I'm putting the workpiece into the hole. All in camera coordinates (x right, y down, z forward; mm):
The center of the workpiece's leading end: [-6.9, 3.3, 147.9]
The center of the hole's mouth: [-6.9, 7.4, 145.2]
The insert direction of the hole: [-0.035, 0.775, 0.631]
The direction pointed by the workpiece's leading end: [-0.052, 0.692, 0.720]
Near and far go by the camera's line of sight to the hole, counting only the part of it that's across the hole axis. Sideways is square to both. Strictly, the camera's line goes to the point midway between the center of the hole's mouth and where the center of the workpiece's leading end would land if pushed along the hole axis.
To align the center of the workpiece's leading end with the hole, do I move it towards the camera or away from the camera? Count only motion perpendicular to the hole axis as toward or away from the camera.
towards
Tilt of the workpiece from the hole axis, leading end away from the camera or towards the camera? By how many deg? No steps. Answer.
7° away
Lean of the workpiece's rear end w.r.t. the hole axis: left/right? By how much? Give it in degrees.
1° right
